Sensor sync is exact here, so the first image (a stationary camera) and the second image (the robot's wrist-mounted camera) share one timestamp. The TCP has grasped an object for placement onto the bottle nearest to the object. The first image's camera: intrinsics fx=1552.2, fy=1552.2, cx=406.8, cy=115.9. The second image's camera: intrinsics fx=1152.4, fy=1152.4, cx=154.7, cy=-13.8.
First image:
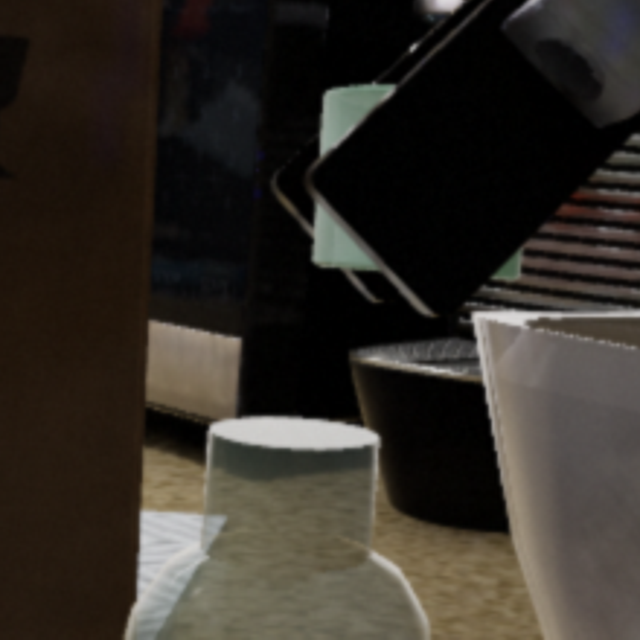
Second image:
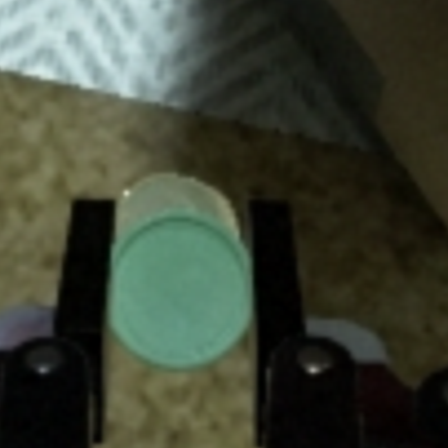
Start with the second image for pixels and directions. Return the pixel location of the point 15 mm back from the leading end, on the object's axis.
(178, 290)
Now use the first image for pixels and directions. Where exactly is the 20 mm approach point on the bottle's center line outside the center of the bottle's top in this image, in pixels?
(306, 253)
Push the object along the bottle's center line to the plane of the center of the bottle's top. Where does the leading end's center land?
(405, 427)
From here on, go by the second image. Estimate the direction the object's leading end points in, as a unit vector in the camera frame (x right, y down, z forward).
[0.01, 0.35, 0.94]
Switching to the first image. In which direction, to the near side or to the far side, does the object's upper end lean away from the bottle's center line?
Far side
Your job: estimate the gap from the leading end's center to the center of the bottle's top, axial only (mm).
18
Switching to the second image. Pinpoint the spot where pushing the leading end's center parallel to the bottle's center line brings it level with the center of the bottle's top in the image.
(183, 309)
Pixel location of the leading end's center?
(177, 298)
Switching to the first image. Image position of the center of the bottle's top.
(294, 432)
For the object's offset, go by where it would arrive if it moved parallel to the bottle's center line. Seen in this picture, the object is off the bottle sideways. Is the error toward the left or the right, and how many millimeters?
Toward the right, 13 mm
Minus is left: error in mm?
13 mm
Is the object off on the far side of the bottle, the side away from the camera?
Yes
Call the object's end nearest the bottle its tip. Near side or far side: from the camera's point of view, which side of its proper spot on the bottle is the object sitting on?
Far side
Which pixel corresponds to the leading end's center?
(415, 272)
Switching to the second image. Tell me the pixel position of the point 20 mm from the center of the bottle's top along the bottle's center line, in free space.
(147, 217)
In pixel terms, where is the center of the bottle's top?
(156, 235)
